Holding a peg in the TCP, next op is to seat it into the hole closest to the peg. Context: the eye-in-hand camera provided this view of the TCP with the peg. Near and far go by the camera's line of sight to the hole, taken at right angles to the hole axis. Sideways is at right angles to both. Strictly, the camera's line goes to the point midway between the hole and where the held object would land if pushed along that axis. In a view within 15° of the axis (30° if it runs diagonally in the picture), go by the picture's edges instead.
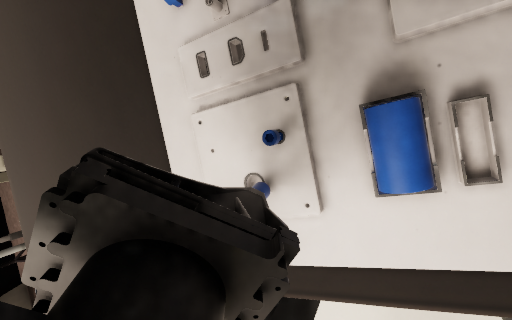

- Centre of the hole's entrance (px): [254, 184]
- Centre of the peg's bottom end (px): [261, 190]
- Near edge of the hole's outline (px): [261, 180]
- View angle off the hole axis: 29°
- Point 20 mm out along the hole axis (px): [243, 189]
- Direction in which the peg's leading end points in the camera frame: [0.32, -0.21, 0.92]
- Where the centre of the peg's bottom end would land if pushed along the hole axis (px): [264, 188]

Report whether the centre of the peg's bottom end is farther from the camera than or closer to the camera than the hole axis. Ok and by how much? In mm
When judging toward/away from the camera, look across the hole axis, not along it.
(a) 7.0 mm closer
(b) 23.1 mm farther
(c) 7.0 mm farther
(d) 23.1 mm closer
a

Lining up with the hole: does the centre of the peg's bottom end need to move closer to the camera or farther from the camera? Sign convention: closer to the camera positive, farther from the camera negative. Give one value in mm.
-7.0

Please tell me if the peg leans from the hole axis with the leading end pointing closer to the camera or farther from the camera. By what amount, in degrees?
Unclear from this view: probably between 1° closer and 27° farther. I'd look again from closer, or from another side.

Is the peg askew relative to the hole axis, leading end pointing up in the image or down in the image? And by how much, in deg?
Hard to tell from this view: probably between 24° up and 4° down. I'd look again from closer, or from another side.
